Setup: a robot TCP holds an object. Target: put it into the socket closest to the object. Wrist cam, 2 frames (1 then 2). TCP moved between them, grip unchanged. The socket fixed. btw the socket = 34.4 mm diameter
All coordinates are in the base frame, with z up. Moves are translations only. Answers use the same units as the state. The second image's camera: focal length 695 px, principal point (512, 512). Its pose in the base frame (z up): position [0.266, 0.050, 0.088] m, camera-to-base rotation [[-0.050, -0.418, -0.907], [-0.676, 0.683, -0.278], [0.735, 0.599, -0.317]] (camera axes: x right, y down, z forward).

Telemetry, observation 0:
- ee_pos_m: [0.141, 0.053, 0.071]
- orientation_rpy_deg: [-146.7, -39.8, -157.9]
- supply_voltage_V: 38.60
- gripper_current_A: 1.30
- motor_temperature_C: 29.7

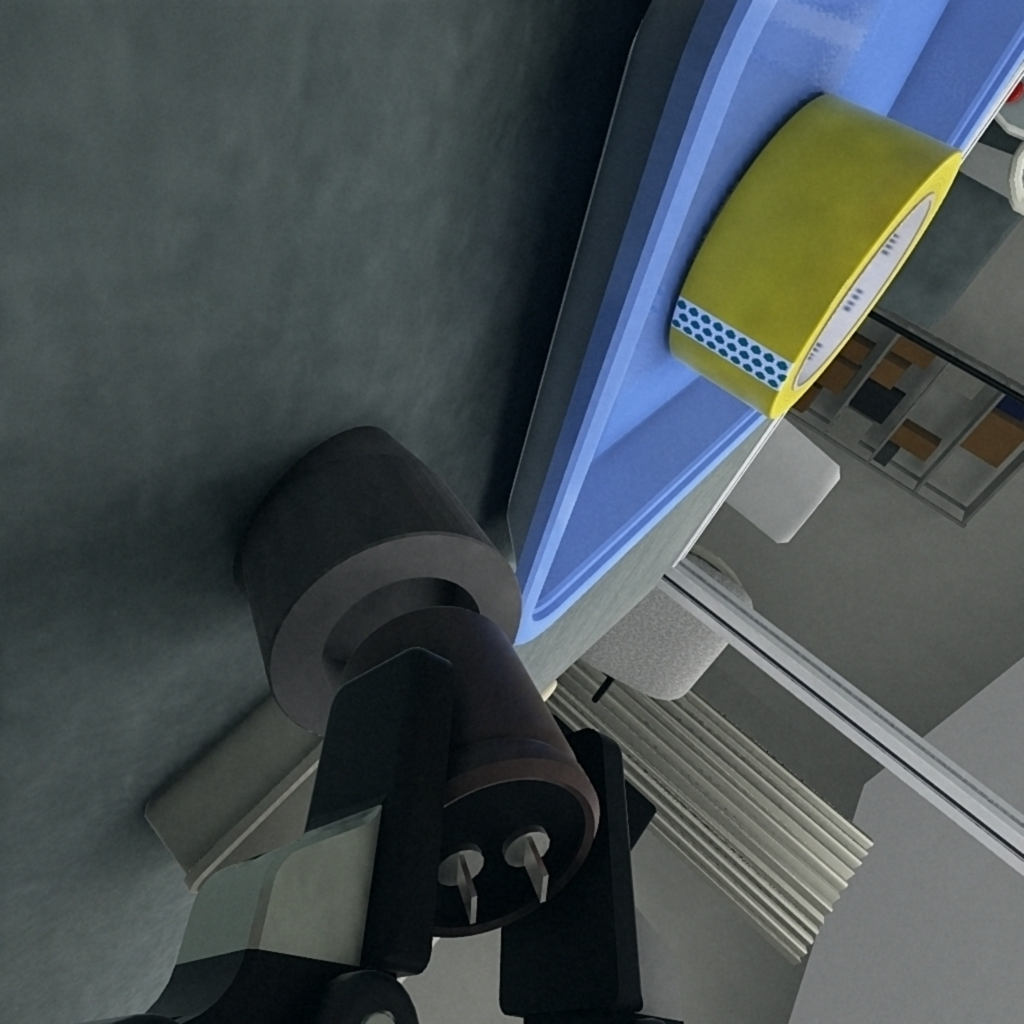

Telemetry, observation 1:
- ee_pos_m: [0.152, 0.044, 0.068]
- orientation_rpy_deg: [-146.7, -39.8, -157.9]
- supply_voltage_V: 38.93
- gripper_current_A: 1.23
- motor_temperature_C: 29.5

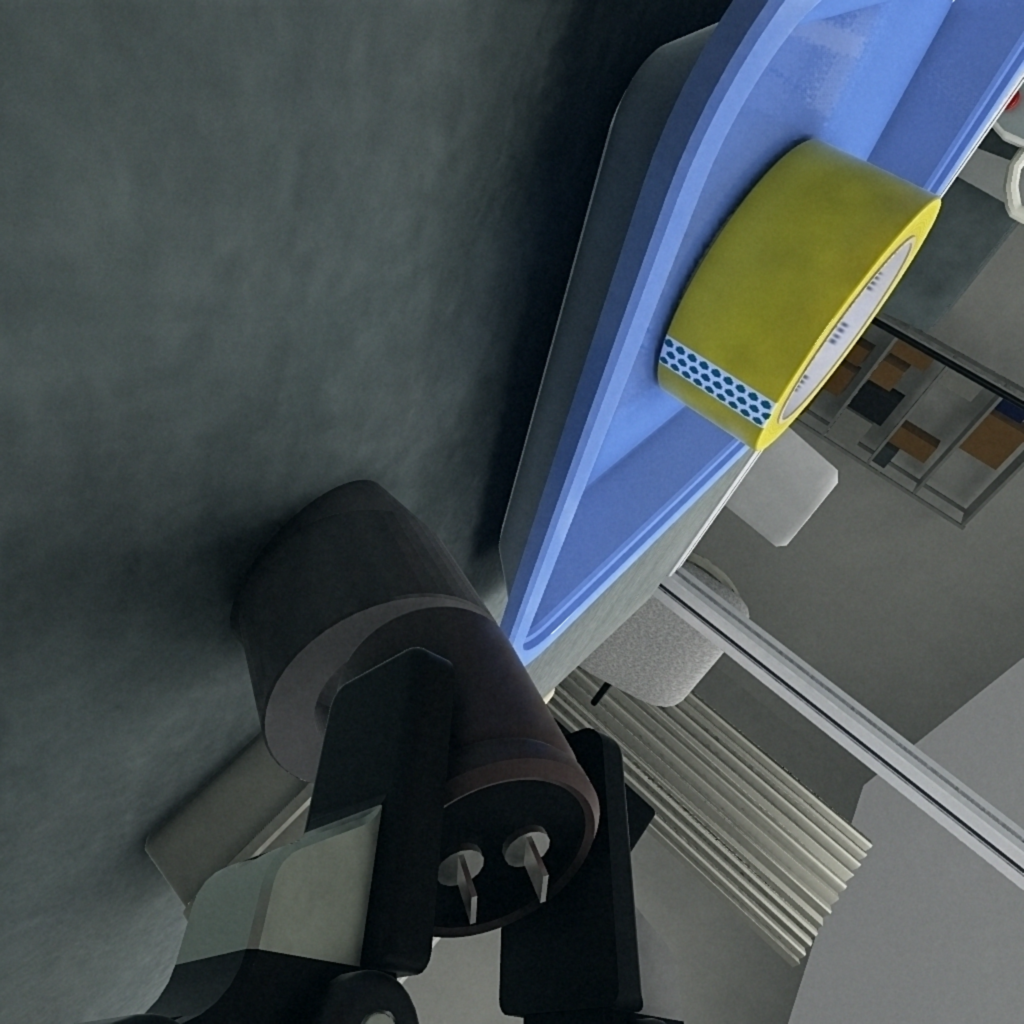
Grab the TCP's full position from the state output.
[0.152, 0.044, 0.068]
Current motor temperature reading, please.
29.5 C
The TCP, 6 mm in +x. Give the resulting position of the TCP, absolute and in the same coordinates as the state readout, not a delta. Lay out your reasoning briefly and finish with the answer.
Now at [0.152, 0.044, 0.068]
Move by [0.006, 0.000, 0.000]
x: 0.152 + 0.006 = 0.158
y: 0.044 + 0.000 = 0.044
z: 0.068 + 0.000 = 0.068
So: [0.158, 0.044, 0.068]
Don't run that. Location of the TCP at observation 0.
[0.141, 0.053, 0.071]
